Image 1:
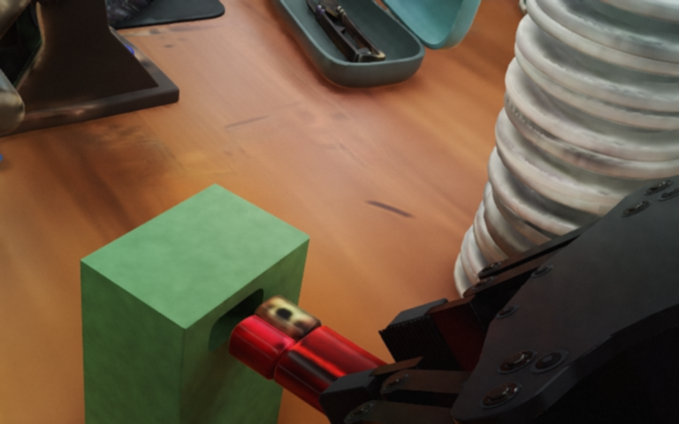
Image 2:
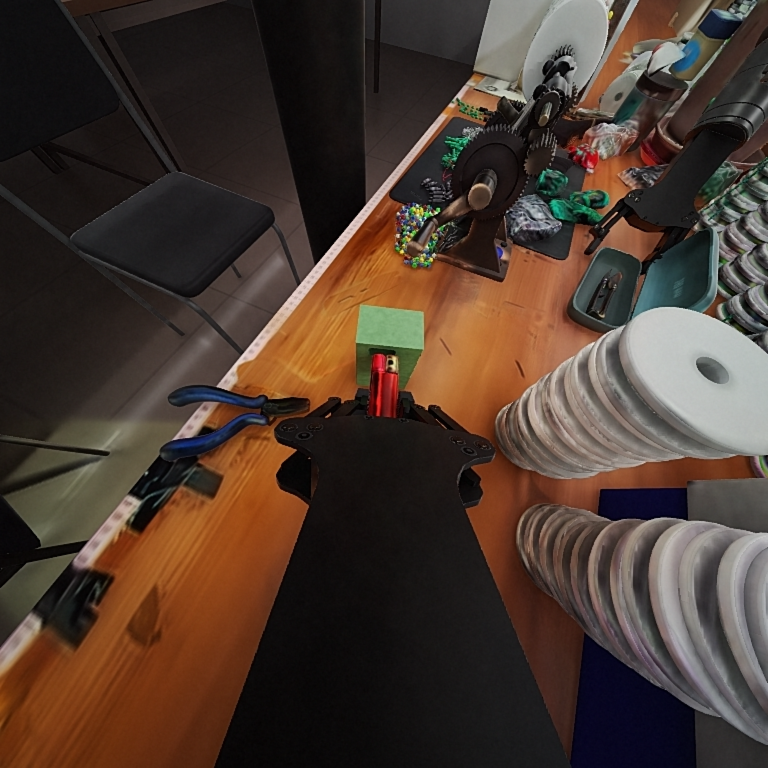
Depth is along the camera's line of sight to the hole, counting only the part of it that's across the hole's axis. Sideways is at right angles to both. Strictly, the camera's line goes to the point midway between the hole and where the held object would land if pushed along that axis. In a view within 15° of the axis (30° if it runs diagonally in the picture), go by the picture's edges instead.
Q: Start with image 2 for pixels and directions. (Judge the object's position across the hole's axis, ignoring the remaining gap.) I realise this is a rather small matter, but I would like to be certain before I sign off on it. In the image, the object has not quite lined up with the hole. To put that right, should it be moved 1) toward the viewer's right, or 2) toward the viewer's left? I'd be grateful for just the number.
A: 2
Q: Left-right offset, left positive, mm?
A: -3 mm
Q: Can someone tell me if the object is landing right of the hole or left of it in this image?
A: It's landing right of it.
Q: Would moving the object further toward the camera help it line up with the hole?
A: Yes
